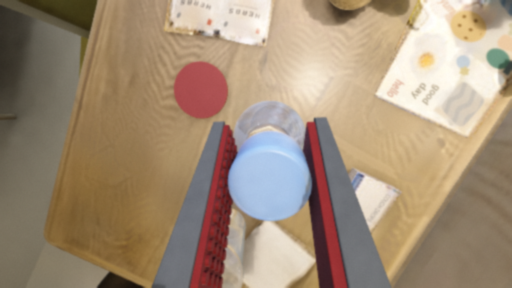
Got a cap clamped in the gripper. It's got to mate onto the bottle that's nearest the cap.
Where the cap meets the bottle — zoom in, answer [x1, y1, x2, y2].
[230, 100, 340, 210]
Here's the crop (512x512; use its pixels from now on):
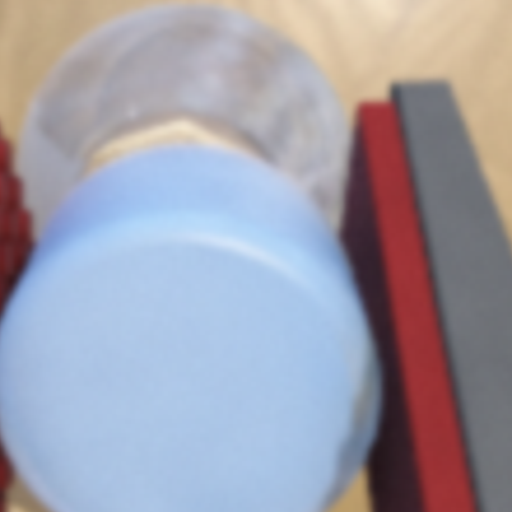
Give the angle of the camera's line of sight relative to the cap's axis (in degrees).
23°
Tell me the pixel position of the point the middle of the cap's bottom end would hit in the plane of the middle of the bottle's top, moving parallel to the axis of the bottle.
(190, 265)
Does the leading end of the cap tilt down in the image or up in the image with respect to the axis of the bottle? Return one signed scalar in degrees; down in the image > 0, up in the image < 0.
-8
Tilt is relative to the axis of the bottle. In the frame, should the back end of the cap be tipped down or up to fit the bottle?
up
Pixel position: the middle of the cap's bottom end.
(188, 295)
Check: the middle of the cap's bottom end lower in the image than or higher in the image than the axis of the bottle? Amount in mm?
lower, 2.1 mm
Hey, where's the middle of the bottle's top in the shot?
(169, 246)
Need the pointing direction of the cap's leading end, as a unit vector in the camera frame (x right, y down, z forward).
[0.10, -0.29, 0.95]
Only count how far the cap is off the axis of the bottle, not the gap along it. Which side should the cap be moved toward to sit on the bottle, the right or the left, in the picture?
left
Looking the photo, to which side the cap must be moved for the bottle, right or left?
Left
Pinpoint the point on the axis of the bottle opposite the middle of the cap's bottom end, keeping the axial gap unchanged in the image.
(163, 274)
